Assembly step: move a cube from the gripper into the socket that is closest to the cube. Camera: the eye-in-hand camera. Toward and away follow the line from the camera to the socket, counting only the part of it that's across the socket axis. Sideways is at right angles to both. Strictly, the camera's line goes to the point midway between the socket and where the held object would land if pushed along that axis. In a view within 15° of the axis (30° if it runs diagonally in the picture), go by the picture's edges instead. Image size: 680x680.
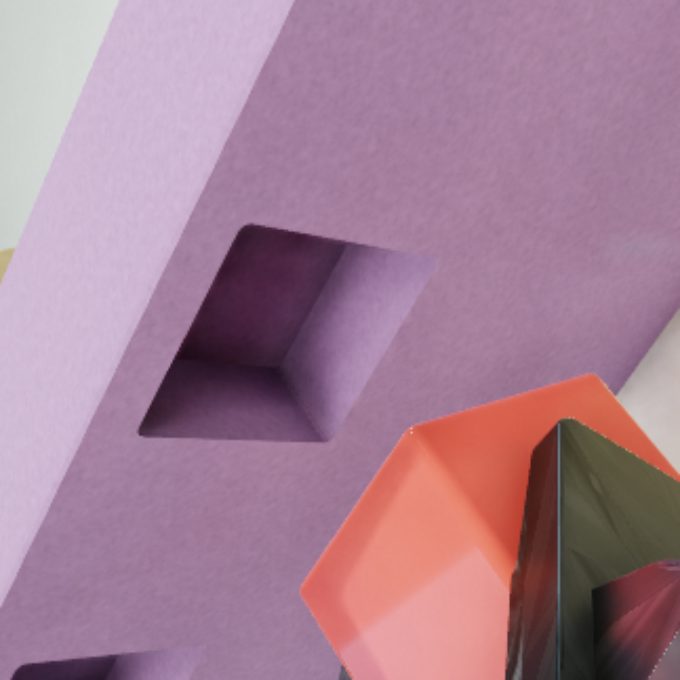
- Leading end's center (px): (444, 478)
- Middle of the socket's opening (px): (291, 345)
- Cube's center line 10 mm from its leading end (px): (497, 552)
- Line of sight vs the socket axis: 49°
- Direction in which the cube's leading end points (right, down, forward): [-0.54, -0.72, 0.45]
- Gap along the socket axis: 28.5 mm
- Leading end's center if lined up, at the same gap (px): (405, 506)
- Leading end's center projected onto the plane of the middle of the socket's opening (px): (326, 321)
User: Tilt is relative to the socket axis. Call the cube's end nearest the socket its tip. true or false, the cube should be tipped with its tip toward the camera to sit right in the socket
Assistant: false
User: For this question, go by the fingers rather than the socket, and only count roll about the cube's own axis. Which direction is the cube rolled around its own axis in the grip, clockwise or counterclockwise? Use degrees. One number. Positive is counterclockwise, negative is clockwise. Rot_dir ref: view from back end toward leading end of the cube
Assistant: 10
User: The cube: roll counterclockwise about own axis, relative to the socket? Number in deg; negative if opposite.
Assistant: 11
